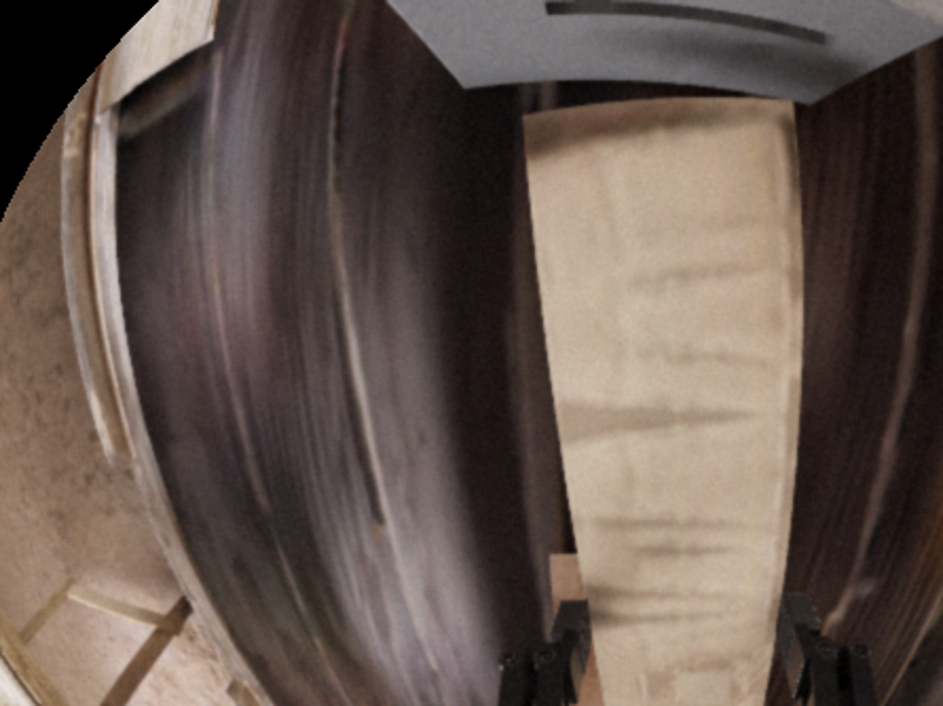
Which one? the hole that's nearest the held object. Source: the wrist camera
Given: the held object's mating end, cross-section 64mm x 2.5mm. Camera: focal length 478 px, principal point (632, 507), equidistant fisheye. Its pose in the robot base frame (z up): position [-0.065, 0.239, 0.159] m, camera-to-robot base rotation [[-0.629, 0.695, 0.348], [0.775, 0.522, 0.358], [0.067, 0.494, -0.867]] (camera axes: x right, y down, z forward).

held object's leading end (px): (657, 100)
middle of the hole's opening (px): (695, 13)
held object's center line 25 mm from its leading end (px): (665, 194)
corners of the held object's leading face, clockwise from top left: (522, 115), (793, 100), (790, 103), (525, 118)
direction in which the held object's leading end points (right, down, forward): [-0.08, -0.87, -0.48]
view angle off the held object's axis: 70.4°
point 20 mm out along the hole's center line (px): (695, 80)
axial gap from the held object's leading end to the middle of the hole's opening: 24.5 mm
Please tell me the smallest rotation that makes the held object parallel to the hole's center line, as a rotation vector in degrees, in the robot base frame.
[-1, 1, -6]
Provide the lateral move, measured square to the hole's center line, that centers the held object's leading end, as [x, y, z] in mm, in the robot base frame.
[-4.8, 6.3, 4.7]
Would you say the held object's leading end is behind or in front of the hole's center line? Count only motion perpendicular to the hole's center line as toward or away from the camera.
behind
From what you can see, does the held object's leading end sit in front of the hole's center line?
no
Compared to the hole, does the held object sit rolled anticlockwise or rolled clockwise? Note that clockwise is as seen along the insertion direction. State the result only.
anticlockwise
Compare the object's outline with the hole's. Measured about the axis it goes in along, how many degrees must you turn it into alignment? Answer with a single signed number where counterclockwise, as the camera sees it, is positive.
-7.5 degrees
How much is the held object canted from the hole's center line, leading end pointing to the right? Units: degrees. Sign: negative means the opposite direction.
-5.7
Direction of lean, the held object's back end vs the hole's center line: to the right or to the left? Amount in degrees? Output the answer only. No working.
5.7° right
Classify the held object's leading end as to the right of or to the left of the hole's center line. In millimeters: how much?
8.5 mm left
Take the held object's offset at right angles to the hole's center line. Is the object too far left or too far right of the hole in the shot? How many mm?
Left, 8.5 mm
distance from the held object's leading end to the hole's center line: 9.2 mm
